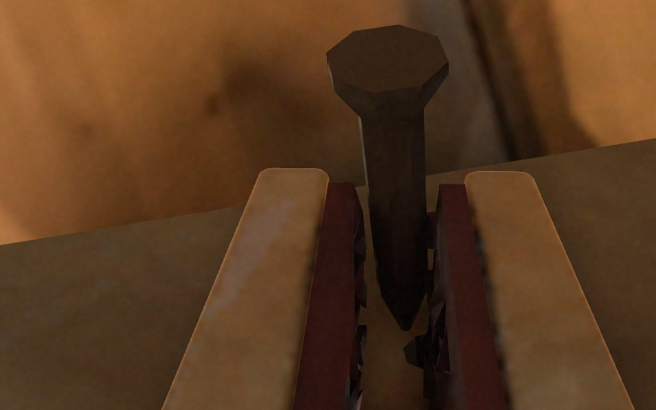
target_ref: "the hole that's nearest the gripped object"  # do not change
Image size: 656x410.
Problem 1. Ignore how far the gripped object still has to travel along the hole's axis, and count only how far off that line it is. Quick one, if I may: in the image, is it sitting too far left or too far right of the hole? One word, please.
left

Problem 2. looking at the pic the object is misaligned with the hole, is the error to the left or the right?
to the left

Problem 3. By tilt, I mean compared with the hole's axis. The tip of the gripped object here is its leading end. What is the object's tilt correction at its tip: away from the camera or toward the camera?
The tip needs 10° toward the camera.

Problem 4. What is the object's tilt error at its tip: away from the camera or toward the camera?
The tip is off by 10° away from the camera.

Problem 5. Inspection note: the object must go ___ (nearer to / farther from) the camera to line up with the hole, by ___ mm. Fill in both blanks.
Farther from, 0.7 mm

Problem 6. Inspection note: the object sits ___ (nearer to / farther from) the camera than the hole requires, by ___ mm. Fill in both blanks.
Nearer to, 0.7 mm
